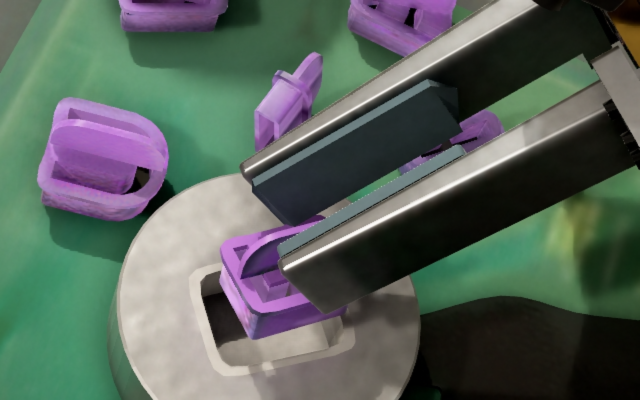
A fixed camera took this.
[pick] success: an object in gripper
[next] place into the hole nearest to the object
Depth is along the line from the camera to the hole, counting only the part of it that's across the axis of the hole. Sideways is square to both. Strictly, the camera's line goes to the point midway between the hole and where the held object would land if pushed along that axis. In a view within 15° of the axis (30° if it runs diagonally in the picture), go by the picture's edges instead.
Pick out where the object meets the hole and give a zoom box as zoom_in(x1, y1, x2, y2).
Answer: zoom_in(140, 160, 370, 390)
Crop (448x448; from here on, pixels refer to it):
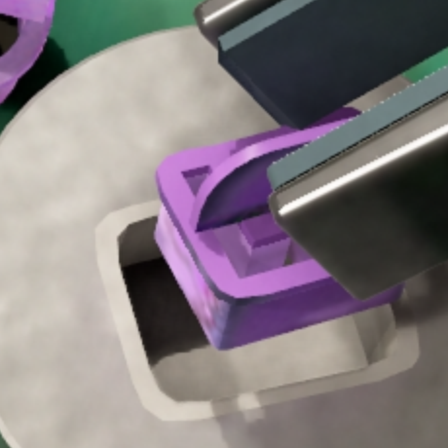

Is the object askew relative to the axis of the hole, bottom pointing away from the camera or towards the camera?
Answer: Towards

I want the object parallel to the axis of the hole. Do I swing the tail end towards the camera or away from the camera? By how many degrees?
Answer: 12° towards

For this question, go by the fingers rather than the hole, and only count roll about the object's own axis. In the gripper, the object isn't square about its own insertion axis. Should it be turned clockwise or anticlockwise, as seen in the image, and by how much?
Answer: clockwise, 7°

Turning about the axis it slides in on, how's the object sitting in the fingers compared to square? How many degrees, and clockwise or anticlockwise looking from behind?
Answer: 7 degrees anticlockwise

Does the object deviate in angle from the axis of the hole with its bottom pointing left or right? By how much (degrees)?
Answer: 7° right

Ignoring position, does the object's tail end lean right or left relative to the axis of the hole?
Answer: Left

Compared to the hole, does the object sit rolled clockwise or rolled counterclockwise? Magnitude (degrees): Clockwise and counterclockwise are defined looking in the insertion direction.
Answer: 6° counterclockwise

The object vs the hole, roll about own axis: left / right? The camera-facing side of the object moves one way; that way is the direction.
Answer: Right
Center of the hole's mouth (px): (256, 289)
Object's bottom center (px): (277, 262)
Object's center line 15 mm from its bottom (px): (301, 179)
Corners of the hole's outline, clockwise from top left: (106, 220), (347, 173), (407, 358), (162, 411)
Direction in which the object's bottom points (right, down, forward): [-0.19, 0.64, 0.74]
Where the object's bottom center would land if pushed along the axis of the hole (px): (263, 290)
